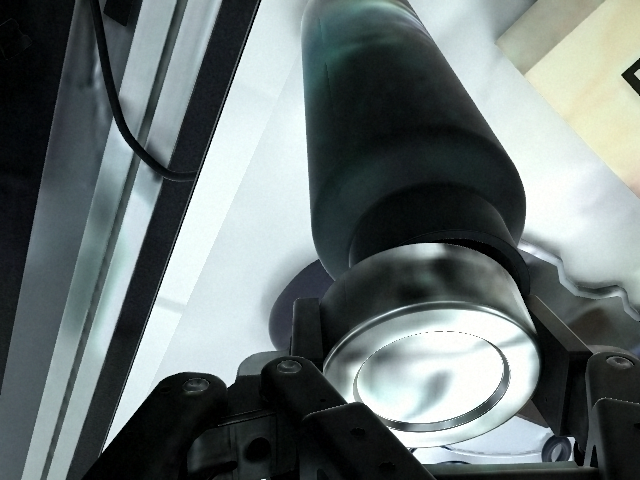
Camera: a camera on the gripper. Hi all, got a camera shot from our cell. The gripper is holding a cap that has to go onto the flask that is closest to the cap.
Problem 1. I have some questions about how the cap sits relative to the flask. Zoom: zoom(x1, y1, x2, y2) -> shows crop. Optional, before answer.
zoom(280, 130, 630, 480)
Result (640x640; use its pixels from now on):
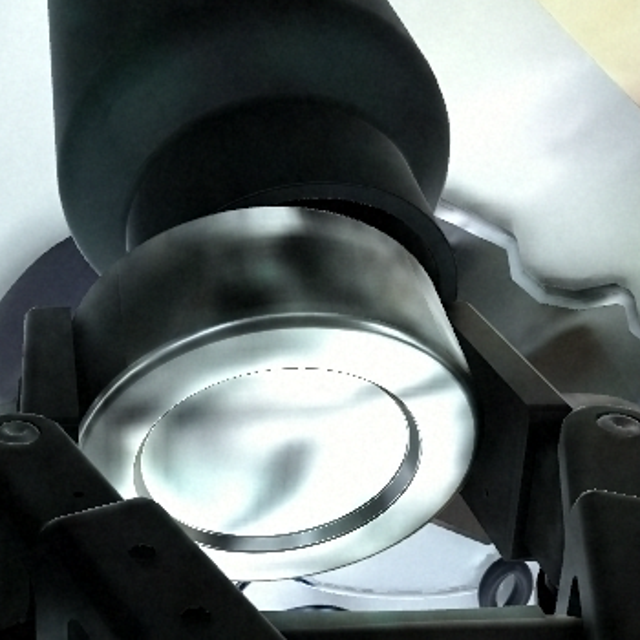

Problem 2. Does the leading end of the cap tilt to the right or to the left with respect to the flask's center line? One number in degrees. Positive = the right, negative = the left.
1

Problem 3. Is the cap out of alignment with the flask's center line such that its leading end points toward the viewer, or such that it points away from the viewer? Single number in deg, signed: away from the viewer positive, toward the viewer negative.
-2

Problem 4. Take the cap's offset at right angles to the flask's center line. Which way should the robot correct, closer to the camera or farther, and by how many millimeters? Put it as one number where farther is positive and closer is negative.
-2.0 mm

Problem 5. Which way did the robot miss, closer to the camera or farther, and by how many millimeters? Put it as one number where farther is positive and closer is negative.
+2.0 mm

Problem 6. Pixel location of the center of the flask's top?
(297, 314)

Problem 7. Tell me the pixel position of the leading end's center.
(250, 351)

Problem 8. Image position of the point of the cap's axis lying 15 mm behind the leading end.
(267, 428)

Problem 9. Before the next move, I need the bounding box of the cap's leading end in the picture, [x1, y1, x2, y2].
[64, 203, 439, 470]

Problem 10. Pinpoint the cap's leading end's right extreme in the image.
(439, 306)

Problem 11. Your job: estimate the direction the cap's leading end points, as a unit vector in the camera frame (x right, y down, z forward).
[-0.03, -0.61, 0.79]

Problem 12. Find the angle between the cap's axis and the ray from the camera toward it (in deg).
47

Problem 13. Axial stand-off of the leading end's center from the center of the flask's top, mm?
3.1 mm

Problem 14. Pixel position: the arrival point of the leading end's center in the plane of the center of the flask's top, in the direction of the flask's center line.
(247, 337)
